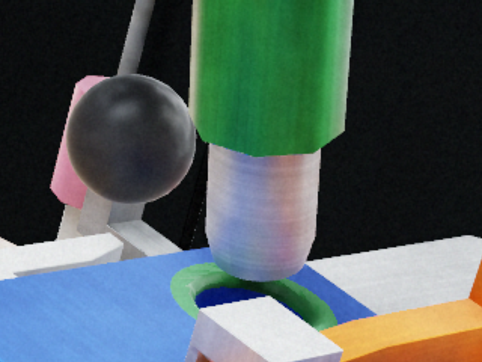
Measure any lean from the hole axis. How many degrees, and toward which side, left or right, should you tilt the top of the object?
11 degrees, right

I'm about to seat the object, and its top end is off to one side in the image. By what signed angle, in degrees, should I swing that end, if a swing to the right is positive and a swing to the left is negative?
11°

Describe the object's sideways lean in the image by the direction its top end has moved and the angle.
Left, 11°

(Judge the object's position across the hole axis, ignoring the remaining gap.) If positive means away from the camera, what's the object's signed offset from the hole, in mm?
+3.5 mm

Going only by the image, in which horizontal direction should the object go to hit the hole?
Rightward

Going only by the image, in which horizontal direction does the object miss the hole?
Leftward

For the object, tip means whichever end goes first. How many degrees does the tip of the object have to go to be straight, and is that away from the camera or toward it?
5°, toward the camera

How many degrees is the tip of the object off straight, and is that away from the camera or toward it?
5°, away from the camera

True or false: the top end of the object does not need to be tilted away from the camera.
False
